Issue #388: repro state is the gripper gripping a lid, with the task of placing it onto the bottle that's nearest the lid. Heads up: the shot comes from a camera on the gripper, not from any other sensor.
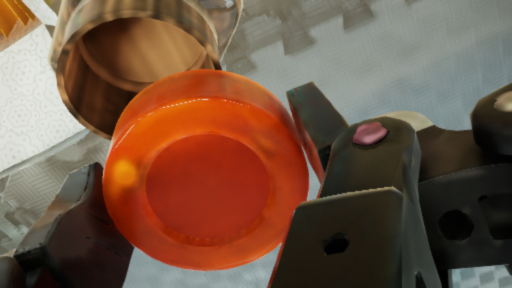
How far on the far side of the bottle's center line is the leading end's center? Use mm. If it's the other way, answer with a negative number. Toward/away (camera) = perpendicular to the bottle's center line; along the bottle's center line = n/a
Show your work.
Leading end at (207, 158), bottle at (141, 85)
Gap along the axis ≈ 10.1 mm
Pushed straight on, it lands at (205, 131)
Its miss has a component of 46.8 px to the far side
Scale that way ≈ 3.35 px/mm
Offset = 46.8 / 3.35 = 14.0 mm
So: +14.0
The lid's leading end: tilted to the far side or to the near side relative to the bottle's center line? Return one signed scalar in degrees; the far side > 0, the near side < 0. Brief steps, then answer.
Leading end at (207, 158)
10 mm back along its center line: (207, 179)
If it were straight, that would be at (210, 188)
The difference has a component of 7.7 px to the near side
At about 3.22 px/mm, that's 7.7 / 3.22 = 2.4 mm
Its back end leans asin(2.4 / 10) = 14° that way, so its leading end points to the far side
So: +14
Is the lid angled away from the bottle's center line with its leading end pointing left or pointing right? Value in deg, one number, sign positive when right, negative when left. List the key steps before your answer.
Leading end at (207, 158)
10 mm back along its center line: (207, 179)
If it were straight, that would be at (210, 188)
The difference has a component of 3.0 px left
At about 4.54 px/mm, that's 3.0 / 4.54 = 0.7 mm
Its back end leans asin(0.7 / 10) = 4° that way, so its leading end points right
So: +4
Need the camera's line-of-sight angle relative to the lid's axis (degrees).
28
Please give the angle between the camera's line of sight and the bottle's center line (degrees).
34
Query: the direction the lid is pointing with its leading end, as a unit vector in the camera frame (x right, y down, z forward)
[-0.09, -0.45, 0.89]
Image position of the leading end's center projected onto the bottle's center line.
(140, 112)
